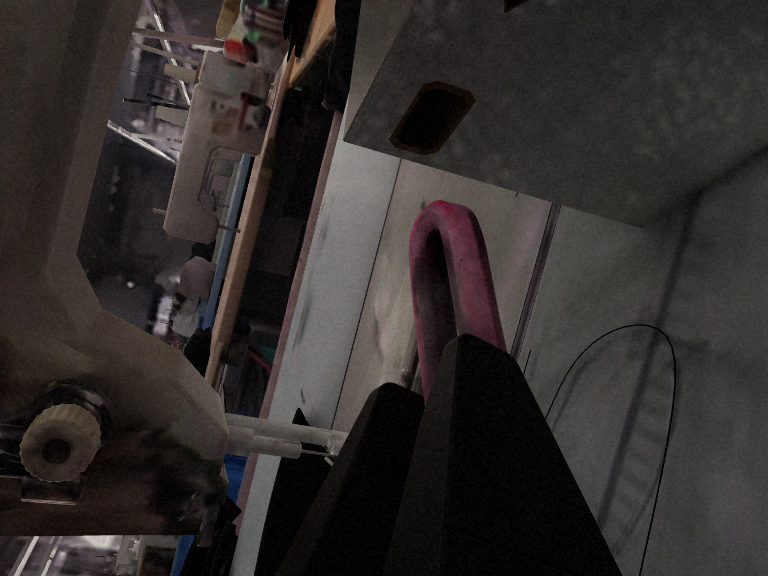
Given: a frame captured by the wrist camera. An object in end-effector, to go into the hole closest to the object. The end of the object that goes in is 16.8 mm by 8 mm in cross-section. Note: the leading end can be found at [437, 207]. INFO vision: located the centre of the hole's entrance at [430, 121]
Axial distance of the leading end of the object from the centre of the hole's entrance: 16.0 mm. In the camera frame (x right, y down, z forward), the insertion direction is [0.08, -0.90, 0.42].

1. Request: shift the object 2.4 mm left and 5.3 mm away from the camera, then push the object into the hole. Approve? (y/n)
No. That move goes the wrong way. Tilt the object's tail end 11 degrees left, pivoting on its leading end. Twist it 10 degrees counterclockwise, as seen from its tail end. Shift the object 2.4 mm left and 5.3 mm toward the camera. Then guide it straight in.
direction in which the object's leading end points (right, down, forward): [-0.11, -0.90, 0.43]
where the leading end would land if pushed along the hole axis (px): [441, 139]
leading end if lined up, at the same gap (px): [425, 191]
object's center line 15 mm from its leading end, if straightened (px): [433, 279]
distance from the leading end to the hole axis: 5.8 mm
